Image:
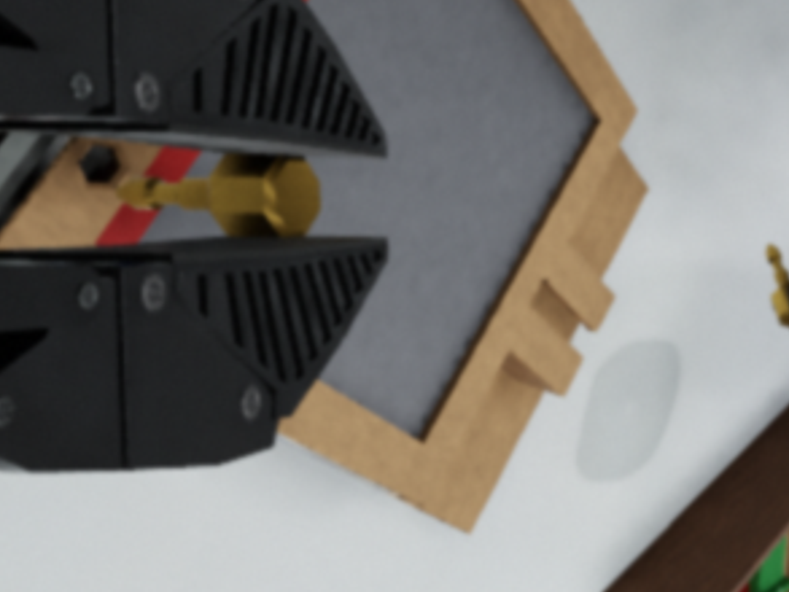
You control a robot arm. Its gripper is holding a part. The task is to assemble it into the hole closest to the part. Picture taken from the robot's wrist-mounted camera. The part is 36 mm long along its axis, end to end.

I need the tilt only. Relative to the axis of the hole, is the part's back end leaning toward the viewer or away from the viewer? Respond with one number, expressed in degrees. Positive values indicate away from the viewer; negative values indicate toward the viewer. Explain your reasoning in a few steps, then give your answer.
Leading end at (119, 192)
30 mm back along its center line: (265, 195)
If it were straight, that would be at (234, 229)
The difference has a component of 23.3 px away from the viewer
At about 4.76 px/mm, that's 23.3 / 4.76 = 4.9 mm
Its back end leans asin(4.9 / 30) = 9° that way, so its leading end points toward the viewer
So: 9
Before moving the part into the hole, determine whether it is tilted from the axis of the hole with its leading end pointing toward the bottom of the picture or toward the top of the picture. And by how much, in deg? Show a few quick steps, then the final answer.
Leading end at (119, 192)
30 mm back along its center line: (265, 195)
If it were straight, that would be at (234, 229)
The difference has a component of 42.3 px toward the top of the picture
At about 5.68 px/mm, that's 42.3 / 5.68 = 7.4 mm
Its back end leans asin(7.4 / 30) = 14° that way, so its leading end points toward the bottom of the picture
So: 14° down
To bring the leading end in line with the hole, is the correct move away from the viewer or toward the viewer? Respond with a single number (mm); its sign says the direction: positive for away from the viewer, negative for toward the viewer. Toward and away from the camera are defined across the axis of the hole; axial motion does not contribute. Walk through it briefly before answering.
Leading end at (119, 192), hole at (103, 165)
Gap along the axis ≈ 7.5 mm
Pushed straight in, it lands at (92, 184)
Its miss has a component of 3.7 px toward the viewer
Scale that way ≈ 5.2 px/mm
Offset = 3.7 / 5.2 = 0.7 mm
So: 0.7
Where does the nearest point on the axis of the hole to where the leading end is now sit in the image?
(130, 174)
